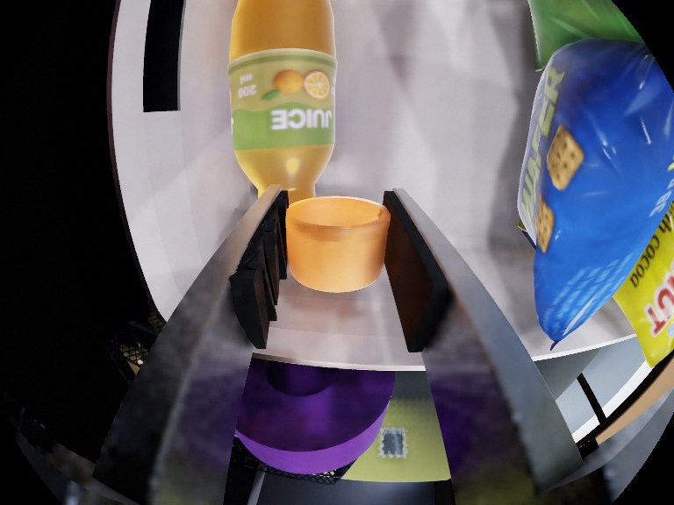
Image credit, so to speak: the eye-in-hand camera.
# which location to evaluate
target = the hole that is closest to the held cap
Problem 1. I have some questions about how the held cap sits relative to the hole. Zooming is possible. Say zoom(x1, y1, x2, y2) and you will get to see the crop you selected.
zoom(180, 130, 490, 440)
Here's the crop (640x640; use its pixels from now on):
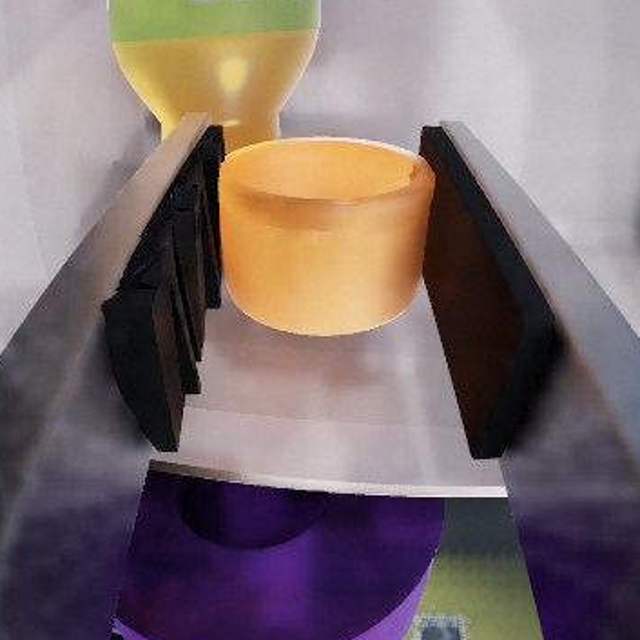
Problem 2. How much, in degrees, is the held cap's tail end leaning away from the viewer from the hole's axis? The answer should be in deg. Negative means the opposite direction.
-1
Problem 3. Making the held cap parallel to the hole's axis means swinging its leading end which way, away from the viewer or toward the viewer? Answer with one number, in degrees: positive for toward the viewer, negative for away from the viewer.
1
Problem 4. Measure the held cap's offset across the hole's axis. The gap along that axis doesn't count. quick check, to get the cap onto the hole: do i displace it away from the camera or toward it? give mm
toward the camera, 2.0 mm
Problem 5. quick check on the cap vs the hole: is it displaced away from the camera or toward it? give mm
away from the camera, 2.0 mm
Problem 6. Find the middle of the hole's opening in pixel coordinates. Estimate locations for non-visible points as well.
x=250, y=484
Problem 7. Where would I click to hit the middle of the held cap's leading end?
x=322, y=282
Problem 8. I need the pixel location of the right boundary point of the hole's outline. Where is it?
x=330, y=479
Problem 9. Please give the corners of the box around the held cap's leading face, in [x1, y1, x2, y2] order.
[227, 241, 419, 340]
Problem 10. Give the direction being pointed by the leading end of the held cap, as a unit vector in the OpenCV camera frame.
[-0.01, 0.89, 0.46]
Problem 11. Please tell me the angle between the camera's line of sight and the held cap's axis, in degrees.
60°
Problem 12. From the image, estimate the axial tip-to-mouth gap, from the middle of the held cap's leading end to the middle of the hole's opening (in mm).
45.2 mm
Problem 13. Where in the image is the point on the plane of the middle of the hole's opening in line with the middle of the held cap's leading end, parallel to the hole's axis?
x=321, y=473
